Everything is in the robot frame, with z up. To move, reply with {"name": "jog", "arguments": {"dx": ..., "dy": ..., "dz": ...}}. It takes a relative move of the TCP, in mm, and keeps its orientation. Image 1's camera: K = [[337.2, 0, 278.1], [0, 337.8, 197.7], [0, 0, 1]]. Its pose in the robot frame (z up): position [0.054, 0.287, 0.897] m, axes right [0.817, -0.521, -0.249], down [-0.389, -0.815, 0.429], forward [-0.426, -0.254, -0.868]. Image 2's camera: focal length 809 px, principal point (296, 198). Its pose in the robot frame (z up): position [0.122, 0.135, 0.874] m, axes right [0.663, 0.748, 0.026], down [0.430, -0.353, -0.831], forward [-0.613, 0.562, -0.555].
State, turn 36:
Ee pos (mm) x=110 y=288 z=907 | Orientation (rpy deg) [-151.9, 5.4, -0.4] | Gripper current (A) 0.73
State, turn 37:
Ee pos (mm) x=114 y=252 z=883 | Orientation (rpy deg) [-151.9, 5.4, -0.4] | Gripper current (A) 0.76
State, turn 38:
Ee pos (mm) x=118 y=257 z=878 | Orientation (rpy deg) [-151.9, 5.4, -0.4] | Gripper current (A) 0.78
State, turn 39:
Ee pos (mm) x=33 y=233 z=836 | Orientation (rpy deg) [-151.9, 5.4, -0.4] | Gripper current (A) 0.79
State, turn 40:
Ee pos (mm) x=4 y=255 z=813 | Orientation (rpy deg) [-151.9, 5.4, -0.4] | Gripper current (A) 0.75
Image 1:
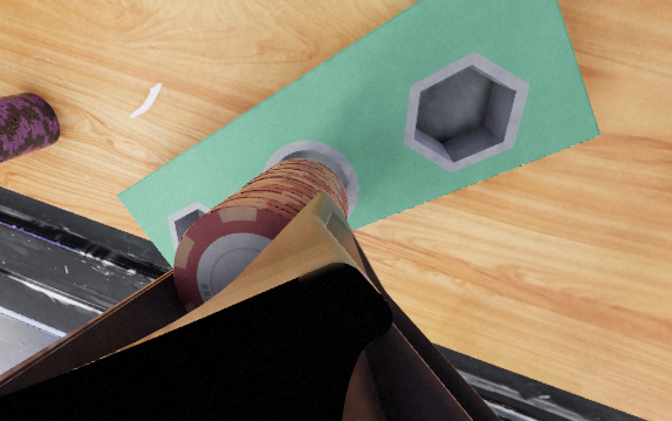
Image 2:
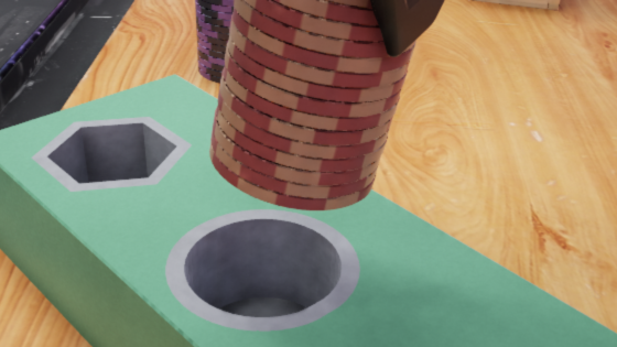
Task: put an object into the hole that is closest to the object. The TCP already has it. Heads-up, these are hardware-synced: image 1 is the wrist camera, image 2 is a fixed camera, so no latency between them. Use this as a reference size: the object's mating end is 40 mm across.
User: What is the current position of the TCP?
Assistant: x=4 y=255 z=813
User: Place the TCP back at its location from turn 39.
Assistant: {"name": "jog", "arguments": {"dx": 29, "dy": -22, "dz": 23}}
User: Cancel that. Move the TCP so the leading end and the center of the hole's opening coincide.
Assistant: {"name": "jog", "arguments": {"dx": -5, "dy": -5, "dz": -31}}
